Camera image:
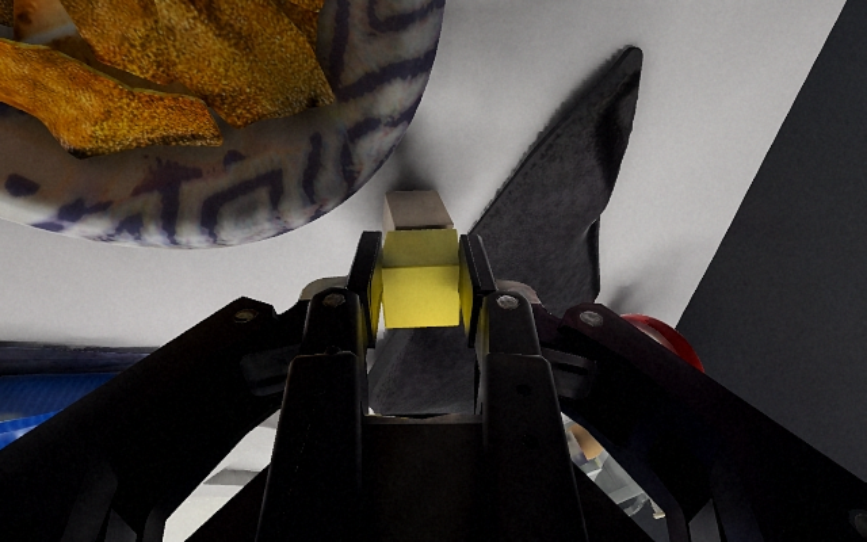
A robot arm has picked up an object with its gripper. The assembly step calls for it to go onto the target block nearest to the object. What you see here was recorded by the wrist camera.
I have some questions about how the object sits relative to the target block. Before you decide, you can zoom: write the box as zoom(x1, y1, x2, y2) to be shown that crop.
zoom(330, 190, 470, 330)
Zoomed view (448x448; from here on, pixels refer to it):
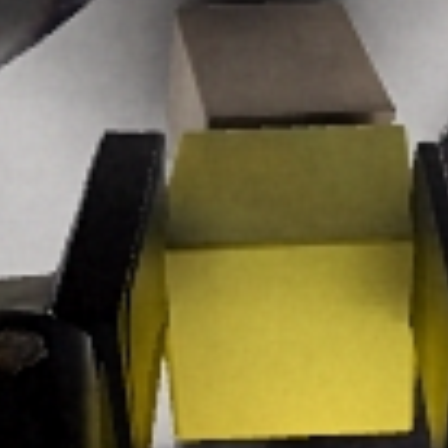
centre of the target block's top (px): (295, 176)
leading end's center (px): (295, 219)
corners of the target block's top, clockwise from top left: (206, 117), (399, 108), (372, 226), (195, 241)
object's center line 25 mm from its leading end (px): (298, 328)
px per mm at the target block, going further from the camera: 5.2
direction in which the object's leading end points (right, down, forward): [-0.04, -0.55, 0.83]
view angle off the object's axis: 31.5°
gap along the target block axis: 0.0071 m
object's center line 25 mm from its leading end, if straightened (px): (350, 351)
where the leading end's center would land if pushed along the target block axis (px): (282, 187)
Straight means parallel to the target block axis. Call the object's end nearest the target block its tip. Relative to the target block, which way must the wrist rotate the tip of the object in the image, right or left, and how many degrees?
Left, 10.6 degrees
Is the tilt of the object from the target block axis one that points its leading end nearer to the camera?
no
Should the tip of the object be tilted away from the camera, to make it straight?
No
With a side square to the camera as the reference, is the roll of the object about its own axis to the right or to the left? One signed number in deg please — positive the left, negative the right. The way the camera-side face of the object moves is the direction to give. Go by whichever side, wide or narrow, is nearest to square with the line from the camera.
0.7
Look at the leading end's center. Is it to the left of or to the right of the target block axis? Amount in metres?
left, 0.0023 m
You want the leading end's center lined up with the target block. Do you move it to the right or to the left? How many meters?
right, 0.0023 m
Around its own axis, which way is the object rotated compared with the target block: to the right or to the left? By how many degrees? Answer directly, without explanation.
left, 8.1°
